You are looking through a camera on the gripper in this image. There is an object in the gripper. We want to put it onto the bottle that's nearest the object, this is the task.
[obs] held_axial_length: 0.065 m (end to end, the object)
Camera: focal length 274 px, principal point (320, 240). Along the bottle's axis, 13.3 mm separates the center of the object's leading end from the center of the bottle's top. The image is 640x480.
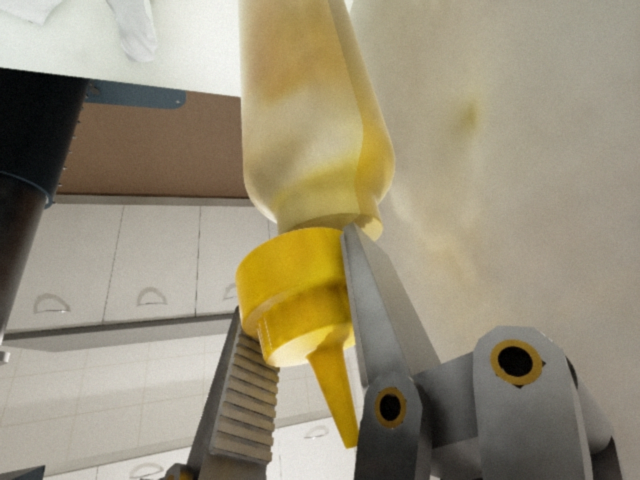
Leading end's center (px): (299, 267)
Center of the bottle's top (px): (331, 240)
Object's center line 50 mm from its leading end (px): (337, 393)
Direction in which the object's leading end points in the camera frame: [-0.30, -0.78, 0.56]
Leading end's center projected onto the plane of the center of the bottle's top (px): (296, 240)

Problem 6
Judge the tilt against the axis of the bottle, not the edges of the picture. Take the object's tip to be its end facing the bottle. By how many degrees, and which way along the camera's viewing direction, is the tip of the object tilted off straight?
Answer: 10° away from the camera

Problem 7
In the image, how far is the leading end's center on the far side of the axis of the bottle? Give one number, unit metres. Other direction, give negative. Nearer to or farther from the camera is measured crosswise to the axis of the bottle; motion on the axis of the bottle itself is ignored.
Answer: -0.0061

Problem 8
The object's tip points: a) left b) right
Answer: a

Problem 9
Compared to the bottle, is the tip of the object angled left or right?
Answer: Left.
